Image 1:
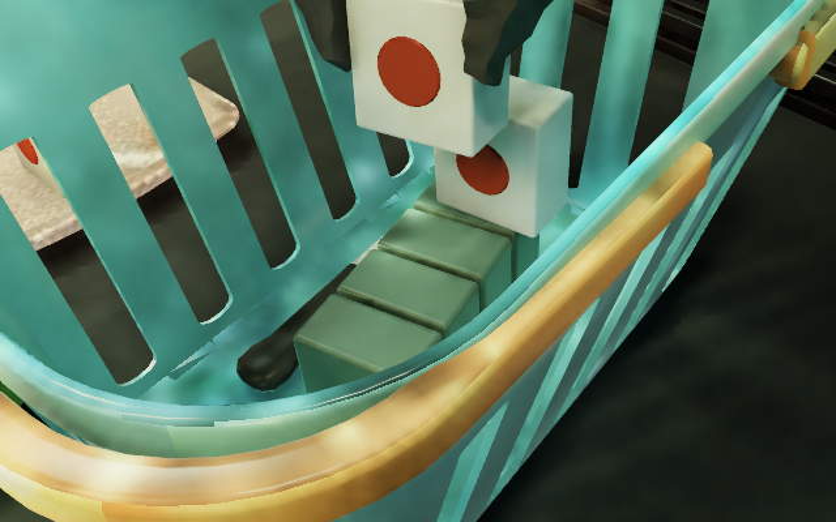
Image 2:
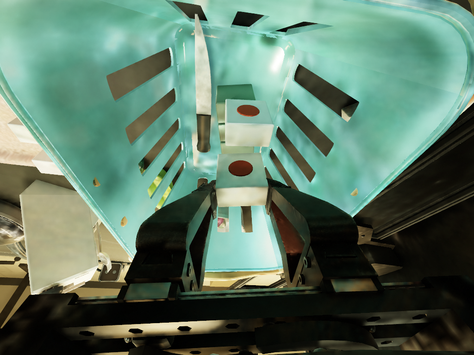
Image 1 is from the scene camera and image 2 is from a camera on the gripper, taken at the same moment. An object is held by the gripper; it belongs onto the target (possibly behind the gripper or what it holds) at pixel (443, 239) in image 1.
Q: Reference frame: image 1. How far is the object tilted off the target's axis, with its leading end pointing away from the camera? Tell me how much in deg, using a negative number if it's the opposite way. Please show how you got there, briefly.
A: If it were straight, the object would be seen about 57° from end-on
It's seen about 61° from end-on
Its rear end leans 61 - 57 = 4° farther from the camera, so its leading end points closer to the camera
Final answer: -4
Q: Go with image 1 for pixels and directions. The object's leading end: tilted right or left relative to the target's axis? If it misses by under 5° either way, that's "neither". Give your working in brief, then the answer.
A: Leading end at (432, 126)
30 mm back along its center line: (429, 15)
If it were straight, that would be at (425, 19)
The difference has a component of 4.2 px right
At about 4.16 px/mm, that's 4.2 / 4.16 = 1.0 mm
Its rear end leans asin(1.0 / 30) = 2° that way, so its leading end points left
Final answer: neither
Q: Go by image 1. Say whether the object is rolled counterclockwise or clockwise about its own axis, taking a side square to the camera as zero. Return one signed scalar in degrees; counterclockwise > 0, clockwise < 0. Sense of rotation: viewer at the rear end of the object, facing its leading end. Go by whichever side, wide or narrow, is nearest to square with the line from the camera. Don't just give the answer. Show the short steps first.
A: Across its leading end, its midline runs from (376, 111) to (491, 141)
Square to the camera, that would run from (365, 128) to (499, 124)
So it's rolled about 31° clockwise
Final answer: -31
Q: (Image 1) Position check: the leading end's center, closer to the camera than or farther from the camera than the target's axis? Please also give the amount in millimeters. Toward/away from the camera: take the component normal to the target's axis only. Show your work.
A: Image 1: leading end at (432, 126), target at (443, 239)
Image 2: leading end at (239, 162), target at (237, 132)
Let g be the gap along the axis, d the offset away from image 1's camera, and s the offset to the right in image 1
s ≈ -1.2 mm
In image 1 it looks 30.0 mm out along the axis: 0.76 g + 0.65 d = 30.0
In image 2 it looks 24.4 mm out along the axis: 0.56 g - 0.73 d - 0.4 s = 24.4
Solving: g = 40.8 mm, d = -1.5 mm
Final answer: closer, 1.5 mm
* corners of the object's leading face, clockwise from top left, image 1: (355, 127), (396, 96), (509, 124), (472, 160)
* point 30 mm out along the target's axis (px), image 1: (438, 155)
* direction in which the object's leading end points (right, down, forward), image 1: [0.03, 0.79, 0.61]
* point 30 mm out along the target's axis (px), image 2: (238, 152)
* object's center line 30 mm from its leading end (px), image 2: (241, 188)
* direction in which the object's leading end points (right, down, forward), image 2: [-0.04, -0.68, 0.73]
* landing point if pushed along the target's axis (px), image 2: (237, 134)
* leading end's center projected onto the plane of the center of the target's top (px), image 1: (439, 243)
